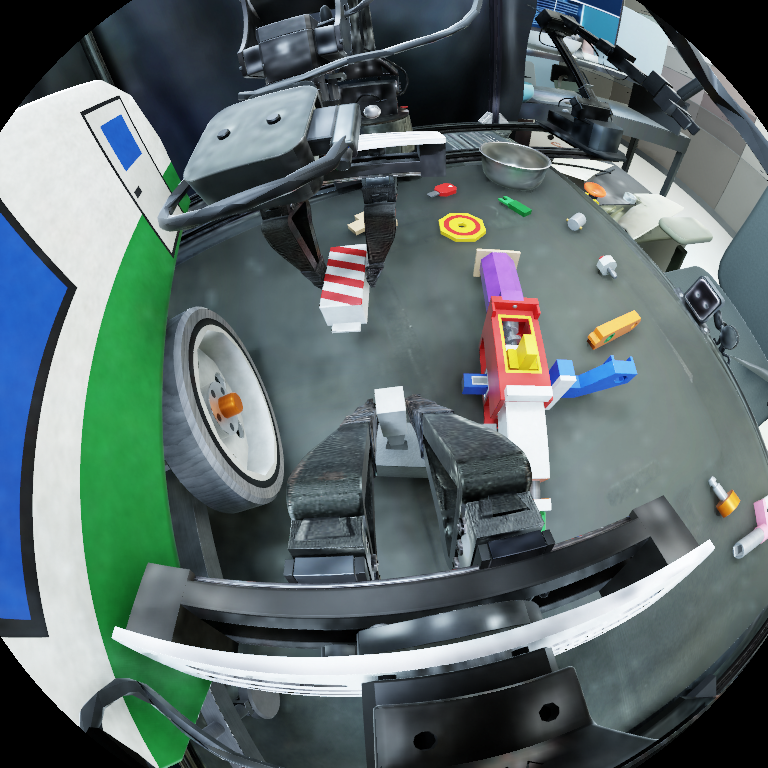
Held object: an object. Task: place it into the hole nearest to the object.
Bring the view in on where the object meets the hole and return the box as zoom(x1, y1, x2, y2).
zoom(340, 380, 440, 480)
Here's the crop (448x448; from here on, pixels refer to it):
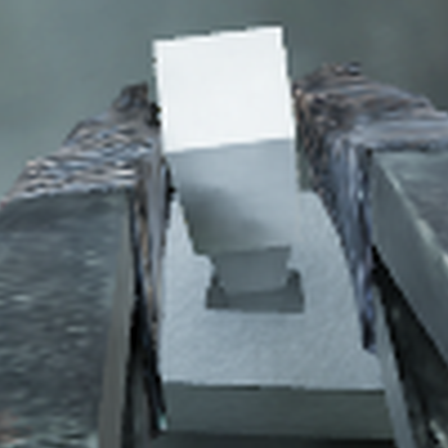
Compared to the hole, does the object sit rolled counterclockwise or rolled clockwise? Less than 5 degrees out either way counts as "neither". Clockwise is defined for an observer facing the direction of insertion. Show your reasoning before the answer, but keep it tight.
Across its bottom, its midline runs from (223, 281) to (285, 274)
Matched to the hole, that would run from (223, 276) to (285, 279)
So it's rolled about 10° counterclockwise
Answer: Counterclockwise
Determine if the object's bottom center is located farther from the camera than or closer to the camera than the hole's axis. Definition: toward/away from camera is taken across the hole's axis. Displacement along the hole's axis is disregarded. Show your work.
Bottom at (254, 278), hole at (255, 290)
Gap along the axis ≈ 12.9 mm
Pushed straight in, it lands at (260, 301)
Its miss has a component of 11.8 px closer to the camera
Scale that way ≈ 6.41 px/mm
Offset = 11.8 / 6.41 = 1.8 mm
Answer: Closer
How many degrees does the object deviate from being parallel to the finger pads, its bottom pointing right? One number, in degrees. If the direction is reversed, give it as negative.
4
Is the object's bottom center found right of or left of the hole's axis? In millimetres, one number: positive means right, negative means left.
0.3
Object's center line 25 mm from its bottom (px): (245, 221)
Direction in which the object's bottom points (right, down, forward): [0.08, 0.45, 0.89]
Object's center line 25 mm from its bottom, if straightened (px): (240, 223)
